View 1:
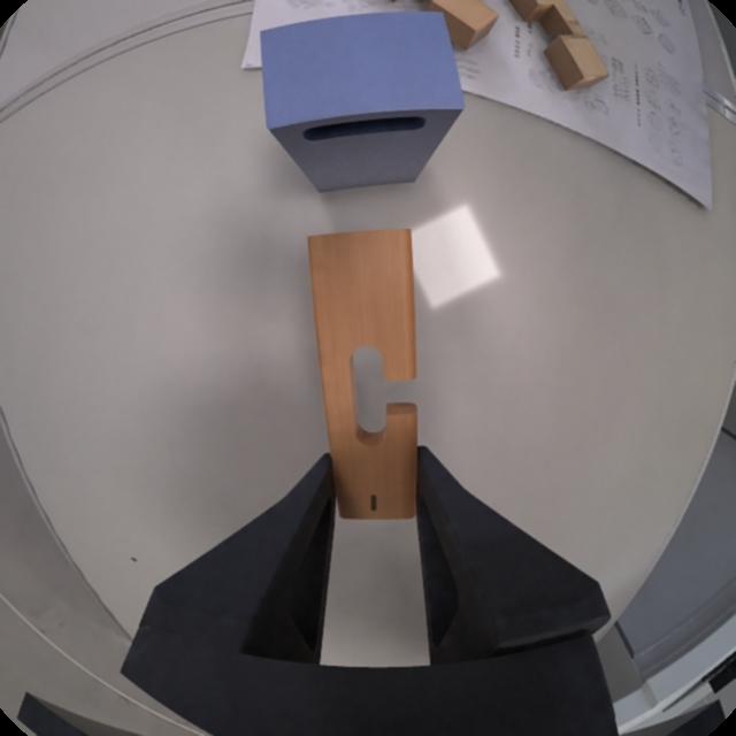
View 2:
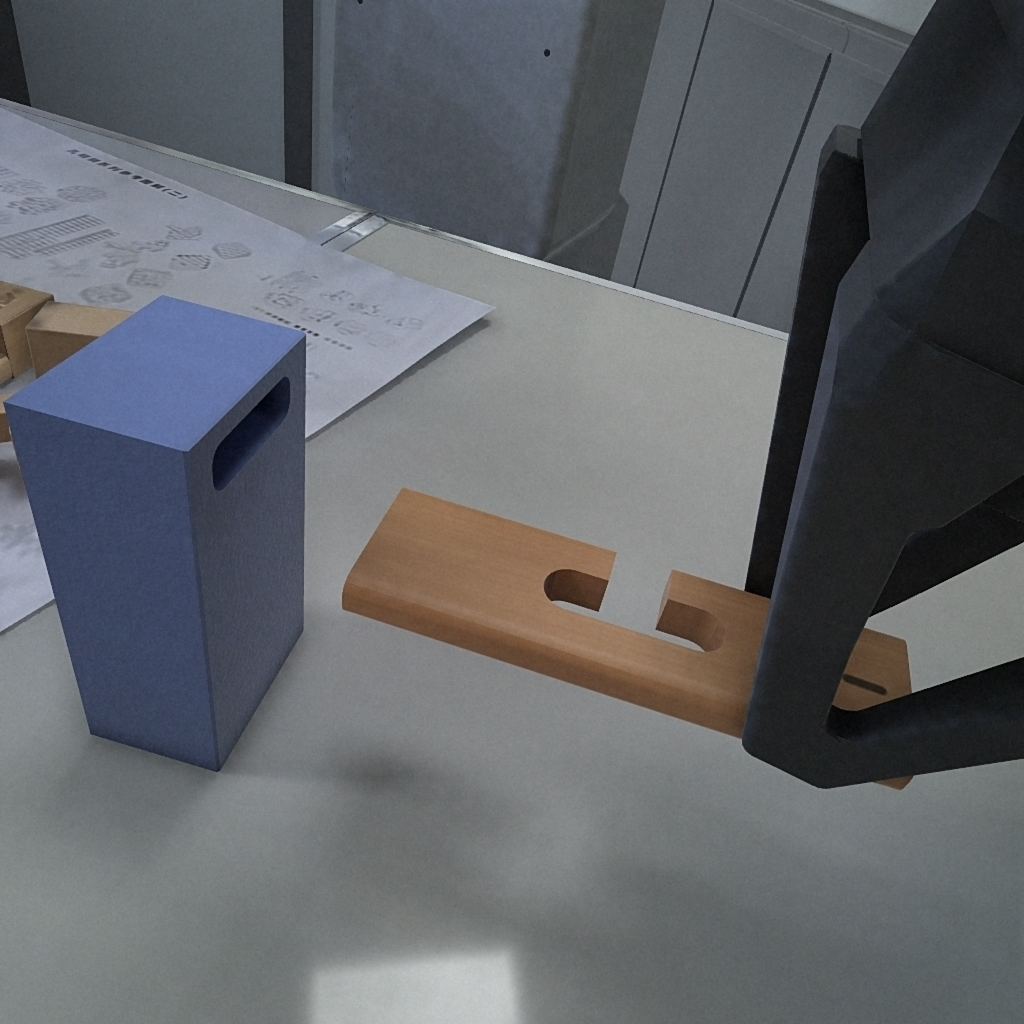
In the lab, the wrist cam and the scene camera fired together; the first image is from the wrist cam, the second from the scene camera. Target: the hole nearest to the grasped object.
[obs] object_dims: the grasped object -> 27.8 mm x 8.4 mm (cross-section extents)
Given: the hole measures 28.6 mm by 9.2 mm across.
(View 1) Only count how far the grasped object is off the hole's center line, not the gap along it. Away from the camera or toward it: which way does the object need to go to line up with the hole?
toward
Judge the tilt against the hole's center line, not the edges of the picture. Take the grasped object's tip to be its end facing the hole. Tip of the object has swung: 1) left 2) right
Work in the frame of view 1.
2
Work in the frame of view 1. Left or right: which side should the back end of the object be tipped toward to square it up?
Right
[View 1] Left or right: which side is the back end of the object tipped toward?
Left
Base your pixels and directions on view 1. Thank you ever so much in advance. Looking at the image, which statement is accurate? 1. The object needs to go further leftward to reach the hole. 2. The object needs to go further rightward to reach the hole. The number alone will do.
2
